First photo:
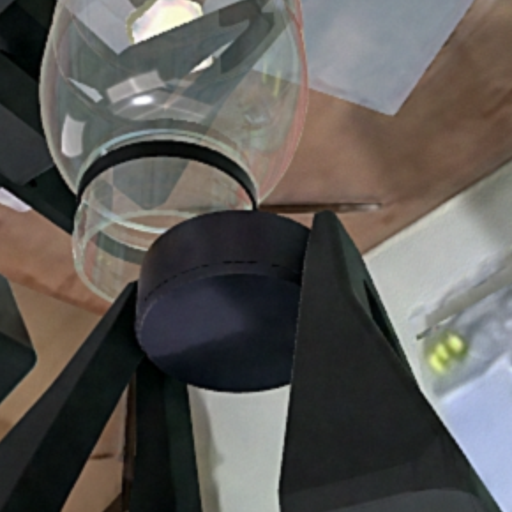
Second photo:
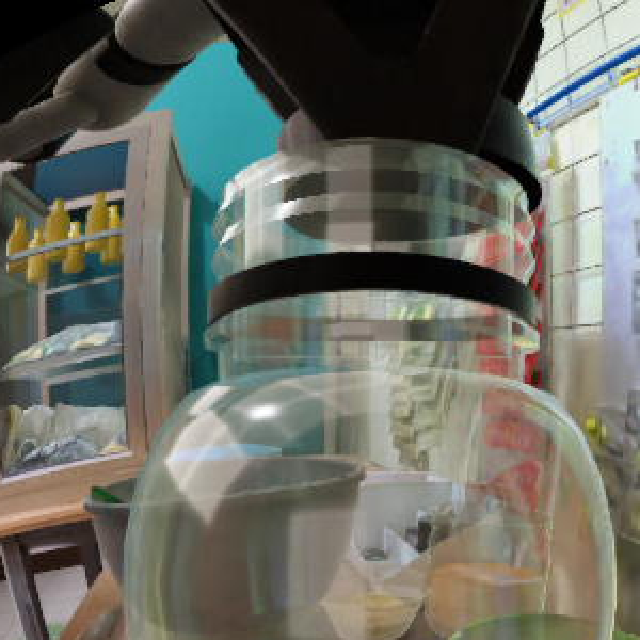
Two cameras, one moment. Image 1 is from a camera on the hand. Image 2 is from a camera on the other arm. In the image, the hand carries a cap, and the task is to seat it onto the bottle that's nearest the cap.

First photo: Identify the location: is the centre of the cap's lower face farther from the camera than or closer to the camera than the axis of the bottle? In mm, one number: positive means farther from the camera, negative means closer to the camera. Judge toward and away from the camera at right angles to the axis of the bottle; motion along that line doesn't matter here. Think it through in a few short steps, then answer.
The first photo: leading end at (239, 281), bottle at (163, 266)
The second photo: leading end at (411, 204), bottle at (373, 203)
Let g be the gap along the axis, d the offset away from the first photo's camera, and s the offset to the right in the first photo
s ≈ 15.1 mm
In the first photo it looks 1.9 mm out along the axis: 0.82 g + 0.57 d - 0.03 s = 1.9
In the second photo it looks 5.6 mm across the axis (right is positive): 0.79 d + 0.62 s = 5.6
Solving: g = 6.2 mm, d = -4.8 mm
Answer: -4.8
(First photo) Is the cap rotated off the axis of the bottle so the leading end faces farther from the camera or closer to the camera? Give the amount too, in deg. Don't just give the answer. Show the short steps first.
If it were straight, the cap would be seen about 56° from end-on
It's seen about 49° from end-on
Its tail end leans 56 - 49 = 7° closer to the camera, so its leading end points farther from the camera
Answer: Farther, 7°
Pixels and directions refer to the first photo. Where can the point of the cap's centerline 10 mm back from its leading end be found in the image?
(239, 322)
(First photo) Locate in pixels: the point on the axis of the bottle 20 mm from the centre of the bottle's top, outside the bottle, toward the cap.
(158, 353)
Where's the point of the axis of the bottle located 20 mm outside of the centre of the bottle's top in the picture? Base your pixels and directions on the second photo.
(376, 86)
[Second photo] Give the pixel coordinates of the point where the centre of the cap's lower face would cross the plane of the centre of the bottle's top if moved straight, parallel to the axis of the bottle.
(411, 238)
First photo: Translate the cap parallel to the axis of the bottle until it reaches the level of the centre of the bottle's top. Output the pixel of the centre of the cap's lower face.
(239, 255)
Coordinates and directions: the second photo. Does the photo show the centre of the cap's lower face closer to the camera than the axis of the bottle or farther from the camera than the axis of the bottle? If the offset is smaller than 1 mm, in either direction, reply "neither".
Farther
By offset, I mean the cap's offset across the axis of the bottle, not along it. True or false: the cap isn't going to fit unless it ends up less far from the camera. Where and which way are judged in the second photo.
True
